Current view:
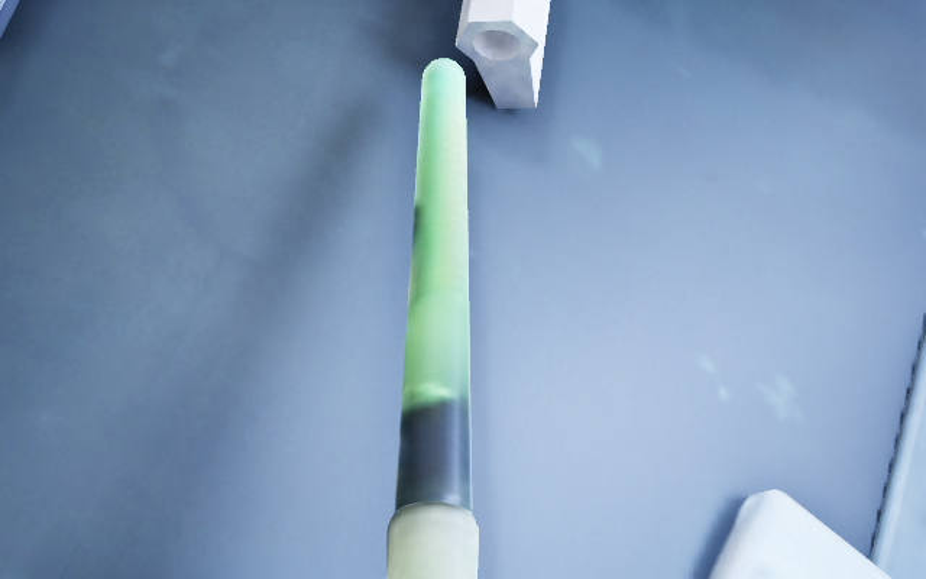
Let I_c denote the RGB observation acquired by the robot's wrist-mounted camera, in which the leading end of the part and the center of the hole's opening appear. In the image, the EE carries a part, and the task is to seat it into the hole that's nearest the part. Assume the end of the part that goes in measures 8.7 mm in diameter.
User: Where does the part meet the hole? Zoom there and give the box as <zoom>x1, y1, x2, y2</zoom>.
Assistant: <zoom>290, 0, 540, 250</zoom>
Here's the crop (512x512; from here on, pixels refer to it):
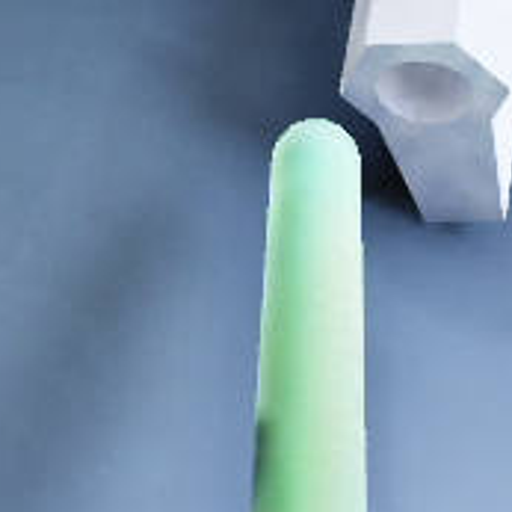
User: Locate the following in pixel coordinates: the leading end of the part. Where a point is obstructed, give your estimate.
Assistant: (316, 145)
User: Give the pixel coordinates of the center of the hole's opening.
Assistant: (425, 93)
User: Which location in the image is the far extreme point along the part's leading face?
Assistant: (313, 177)
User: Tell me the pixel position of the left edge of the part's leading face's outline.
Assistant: (275, 140)
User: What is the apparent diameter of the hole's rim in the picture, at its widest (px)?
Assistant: 100 px
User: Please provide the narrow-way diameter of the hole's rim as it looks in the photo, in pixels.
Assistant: 61 px
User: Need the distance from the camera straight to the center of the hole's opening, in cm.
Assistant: 19.0 cm
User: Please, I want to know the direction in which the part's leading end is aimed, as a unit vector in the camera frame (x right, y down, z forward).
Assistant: [0.00, -0.77, 0.64]
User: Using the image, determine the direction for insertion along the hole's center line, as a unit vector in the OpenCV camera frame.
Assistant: [0.14, -0.91, 0.39]
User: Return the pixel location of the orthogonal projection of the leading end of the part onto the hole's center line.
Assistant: (414, 160)
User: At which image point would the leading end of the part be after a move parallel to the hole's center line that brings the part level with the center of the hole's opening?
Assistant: (328, 78)
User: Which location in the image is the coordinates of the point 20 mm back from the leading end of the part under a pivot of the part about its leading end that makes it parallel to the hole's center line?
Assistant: (283, 333)
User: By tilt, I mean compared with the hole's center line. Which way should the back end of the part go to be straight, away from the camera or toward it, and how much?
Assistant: Away from the camera, 17 degrees.
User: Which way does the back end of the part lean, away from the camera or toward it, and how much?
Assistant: Toward the camera, 17 degrees.
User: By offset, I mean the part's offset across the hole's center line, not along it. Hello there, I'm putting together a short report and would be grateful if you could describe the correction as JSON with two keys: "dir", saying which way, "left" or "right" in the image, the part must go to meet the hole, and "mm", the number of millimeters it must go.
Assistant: {"dir": "right", "mm": 9.1}
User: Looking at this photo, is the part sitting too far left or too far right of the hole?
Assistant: It's sitting too far left.
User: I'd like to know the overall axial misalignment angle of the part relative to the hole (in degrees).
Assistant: 18 degrees
